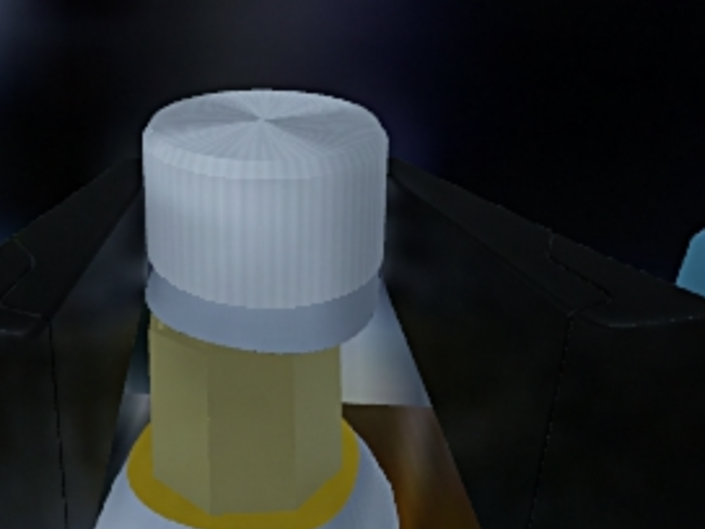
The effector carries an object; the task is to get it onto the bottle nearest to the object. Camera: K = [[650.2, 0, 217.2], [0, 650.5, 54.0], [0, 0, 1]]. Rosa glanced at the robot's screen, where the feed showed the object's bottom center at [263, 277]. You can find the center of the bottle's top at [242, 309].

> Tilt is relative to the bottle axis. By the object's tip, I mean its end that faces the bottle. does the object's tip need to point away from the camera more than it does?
no

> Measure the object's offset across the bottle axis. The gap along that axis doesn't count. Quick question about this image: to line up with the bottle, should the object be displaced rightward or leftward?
It should be displaced leftward.

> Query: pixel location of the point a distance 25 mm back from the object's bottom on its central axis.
[263, 128]

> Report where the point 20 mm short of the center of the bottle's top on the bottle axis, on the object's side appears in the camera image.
[240, 185]

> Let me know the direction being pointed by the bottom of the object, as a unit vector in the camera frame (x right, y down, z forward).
[0.02, 0.98, 0.21]

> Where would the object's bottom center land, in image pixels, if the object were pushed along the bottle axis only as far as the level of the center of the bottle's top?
[264, 309]

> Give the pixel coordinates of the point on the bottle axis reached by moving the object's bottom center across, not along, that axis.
[241, 277]
